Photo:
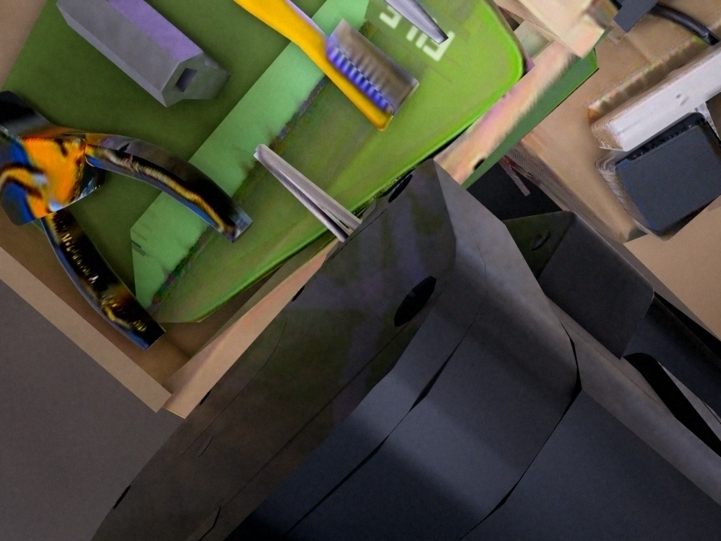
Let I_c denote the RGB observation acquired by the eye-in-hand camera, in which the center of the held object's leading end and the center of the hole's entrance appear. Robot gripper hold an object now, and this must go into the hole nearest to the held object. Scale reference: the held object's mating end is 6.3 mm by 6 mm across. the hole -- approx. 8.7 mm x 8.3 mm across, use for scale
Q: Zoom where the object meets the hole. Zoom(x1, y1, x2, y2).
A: zoom(50, 0, 360, 310)
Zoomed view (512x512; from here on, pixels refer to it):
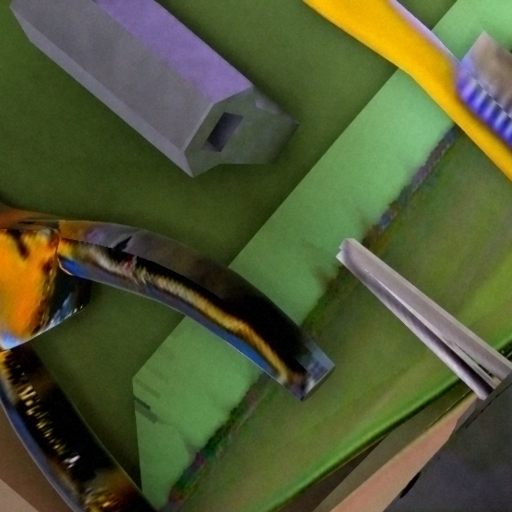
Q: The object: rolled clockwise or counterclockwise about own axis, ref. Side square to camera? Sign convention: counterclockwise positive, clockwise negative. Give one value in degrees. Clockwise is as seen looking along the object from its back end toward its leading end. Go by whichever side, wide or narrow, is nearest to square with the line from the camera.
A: 11
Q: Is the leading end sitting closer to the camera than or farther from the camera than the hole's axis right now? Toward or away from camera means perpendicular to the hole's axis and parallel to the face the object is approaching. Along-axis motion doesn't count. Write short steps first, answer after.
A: Leading end at (343, 246), hole at (222, 132)
Gap along the axis ≈ 34.4 mm
Pushed straight in, it lands at (199, 124)
Its miss has a component of 22.7 px closer to the camera
Scale that way ≈ 2.36 px/mm
Offset = 22.7 / 2.36 = 9.6 mm
=> closer
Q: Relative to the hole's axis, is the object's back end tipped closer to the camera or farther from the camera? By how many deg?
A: 1 deg farther
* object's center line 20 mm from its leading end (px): (426, 316)
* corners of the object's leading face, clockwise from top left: (345, 237), (354, 238), (342, 254), (332, 254)
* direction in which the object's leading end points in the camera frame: [-0.76, -0.65, -0.05]
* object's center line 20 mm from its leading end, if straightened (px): (426, 316)
